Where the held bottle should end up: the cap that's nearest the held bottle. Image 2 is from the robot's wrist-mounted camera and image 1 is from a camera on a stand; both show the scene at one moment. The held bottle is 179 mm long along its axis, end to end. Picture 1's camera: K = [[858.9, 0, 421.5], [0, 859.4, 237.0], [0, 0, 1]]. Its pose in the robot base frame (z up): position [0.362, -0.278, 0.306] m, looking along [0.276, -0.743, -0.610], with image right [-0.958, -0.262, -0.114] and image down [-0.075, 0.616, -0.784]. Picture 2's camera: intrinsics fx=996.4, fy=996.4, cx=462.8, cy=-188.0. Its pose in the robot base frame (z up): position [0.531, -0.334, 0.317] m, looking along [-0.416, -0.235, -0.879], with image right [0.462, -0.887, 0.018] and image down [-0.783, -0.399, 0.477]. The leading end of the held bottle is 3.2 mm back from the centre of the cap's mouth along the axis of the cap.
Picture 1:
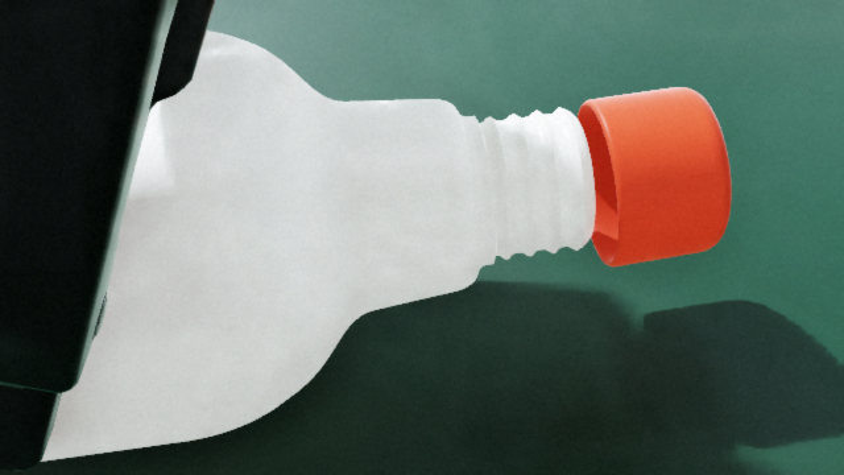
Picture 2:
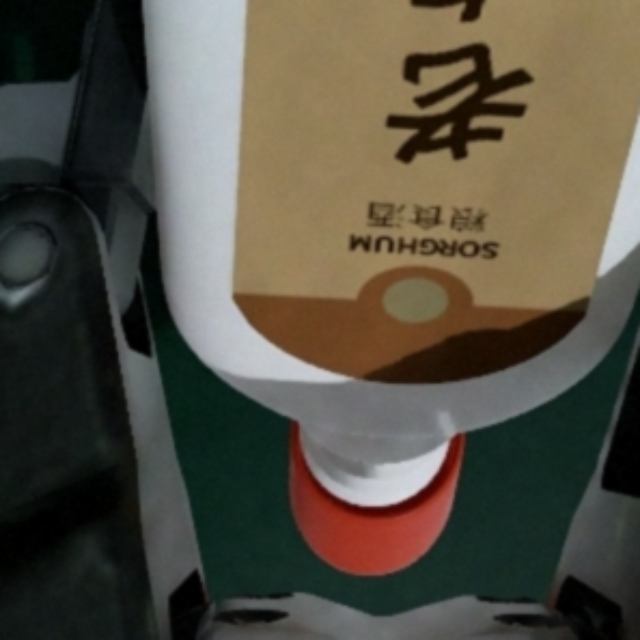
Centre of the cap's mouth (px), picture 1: (595, 184)
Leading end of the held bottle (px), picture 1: (578, 177)
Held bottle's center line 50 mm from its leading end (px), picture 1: (285, 215)
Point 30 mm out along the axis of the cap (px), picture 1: (424, 211)
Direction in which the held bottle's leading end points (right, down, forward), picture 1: [0.99, -0.13, 0.03]
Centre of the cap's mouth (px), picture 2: (378, 426)
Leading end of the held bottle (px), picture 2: (375, 430)
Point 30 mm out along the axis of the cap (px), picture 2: (391, 313)
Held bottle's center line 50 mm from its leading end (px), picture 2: (397, 232)
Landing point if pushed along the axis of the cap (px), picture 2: (373, 441)
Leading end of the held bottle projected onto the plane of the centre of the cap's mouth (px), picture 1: (597, 175)
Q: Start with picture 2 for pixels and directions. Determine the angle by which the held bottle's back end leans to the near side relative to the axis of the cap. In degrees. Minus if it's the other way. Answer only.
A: 2
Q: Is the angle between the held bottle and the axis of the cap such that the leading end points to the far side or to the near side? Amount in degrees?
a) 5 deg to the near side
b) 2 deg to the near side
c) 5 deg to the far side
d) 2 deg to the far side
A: d
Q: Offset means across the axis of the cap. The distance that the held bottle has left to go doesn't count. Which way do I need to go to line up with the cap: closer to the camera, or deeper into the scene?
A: Deeper into the scene.
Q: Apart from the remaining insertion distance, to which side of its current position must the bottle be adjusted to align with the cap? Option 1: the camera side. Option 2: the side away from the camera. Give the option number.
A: 2
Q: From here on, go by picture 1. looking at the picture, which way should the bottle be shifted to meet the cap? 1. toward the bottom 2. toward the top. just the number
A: 1
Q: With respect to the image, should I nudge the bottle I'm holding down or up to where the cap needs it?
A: down
